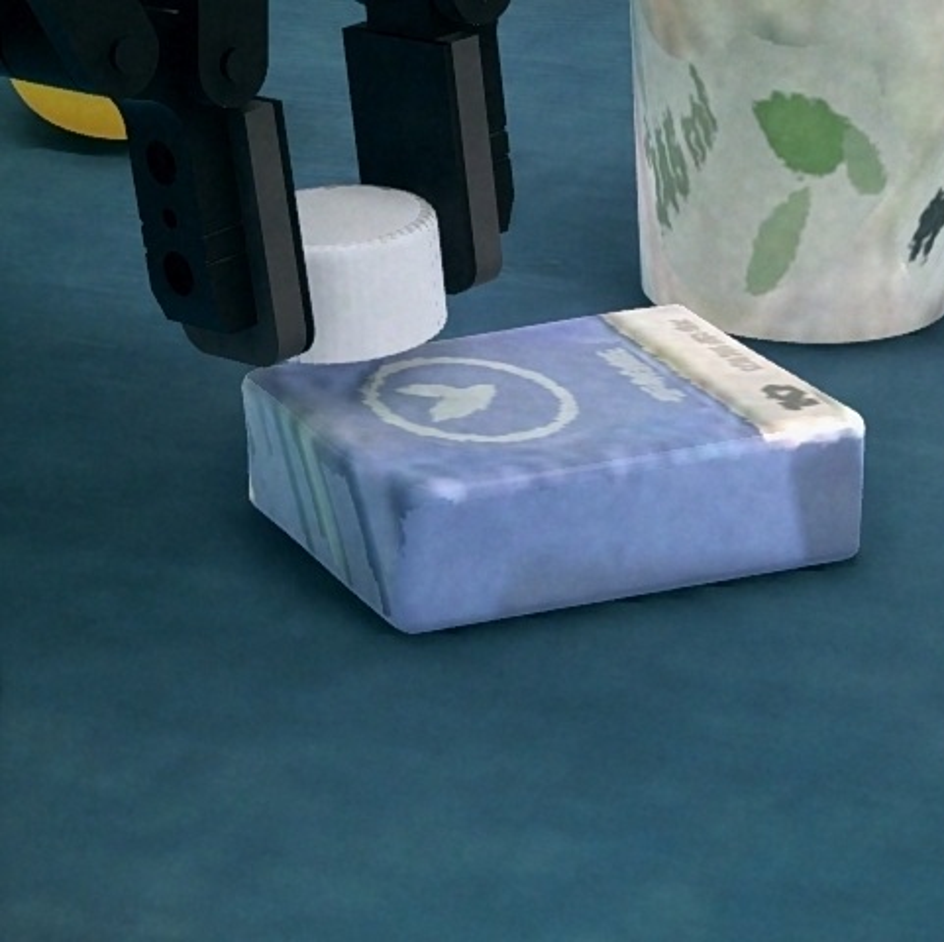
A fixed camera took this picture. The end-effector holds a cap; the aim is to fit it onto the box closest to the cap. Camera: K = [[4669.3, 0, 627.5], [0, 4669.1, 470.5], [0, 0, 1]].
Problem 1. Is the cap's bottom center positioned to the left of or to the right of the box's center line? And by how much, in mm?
left, 29.9 mm
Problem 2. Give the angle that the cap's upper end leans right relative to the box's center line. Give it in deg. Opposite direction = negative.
-6
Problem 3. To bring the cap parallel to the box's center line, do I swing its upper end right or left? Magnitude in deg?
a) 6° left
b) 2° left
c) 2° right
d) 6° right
d
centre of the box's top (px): (549, 389)
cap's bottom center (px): (342, 327)
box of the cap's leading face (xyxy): [239, 290, 446, 365]
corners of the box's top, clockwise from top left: (235, 366), (682, 298), (866, 412), (401, 491)
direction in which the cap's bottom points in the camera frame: [0.06, 0.92, 0.38]
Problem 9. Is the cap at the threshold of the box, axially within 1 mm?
no
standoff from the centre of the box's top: 8.3 mm
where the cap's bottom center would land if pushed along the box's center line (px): (341, 381)
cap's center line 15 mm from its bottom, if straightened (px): (345, 227)
